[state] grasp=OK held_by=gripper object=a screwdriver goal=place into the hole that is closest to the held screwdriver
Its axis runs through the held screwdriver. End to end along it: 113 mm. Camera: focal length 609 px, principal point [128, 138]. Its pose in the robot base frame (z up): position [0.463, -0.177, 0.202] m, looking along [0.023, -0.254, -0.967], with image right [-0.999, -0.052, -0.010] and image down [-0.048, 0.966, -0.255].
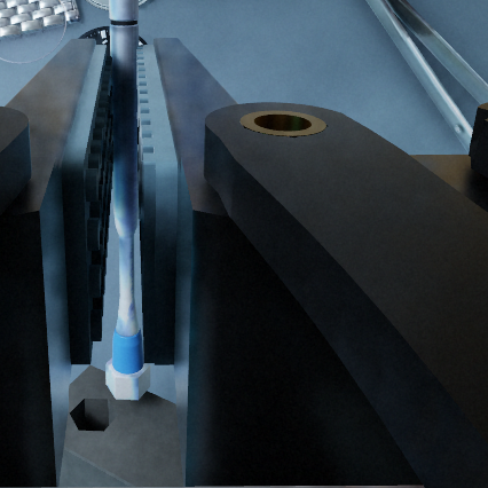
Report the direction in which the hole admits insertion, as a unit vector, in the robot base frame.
[-0.06, 0.83, -0.56]

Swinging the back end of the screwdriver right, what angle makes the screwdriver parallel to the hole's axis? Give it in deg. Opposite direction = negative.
-1

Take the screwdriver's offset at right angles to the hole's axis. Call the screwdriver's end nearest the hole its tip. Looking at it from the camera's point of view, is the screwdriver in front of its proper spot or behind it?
behind

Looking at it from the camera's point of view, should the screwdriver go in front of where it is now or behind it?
front

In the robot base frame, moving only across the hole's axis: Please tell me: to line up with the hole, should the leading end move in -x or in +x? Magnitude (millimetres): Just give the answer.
7 mm +x
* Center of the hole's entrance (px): [93, 414]
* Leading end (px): [128, 386]
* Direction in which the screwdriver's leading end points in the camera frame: [0.01, 0.95, 0.32]
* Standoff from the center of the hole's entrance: 5 mm
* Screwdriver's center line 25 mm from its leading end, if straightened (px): [125, 286]
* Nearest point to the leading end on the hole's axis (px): [92, 397]
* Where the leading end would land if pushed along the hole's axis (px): [128, 403]
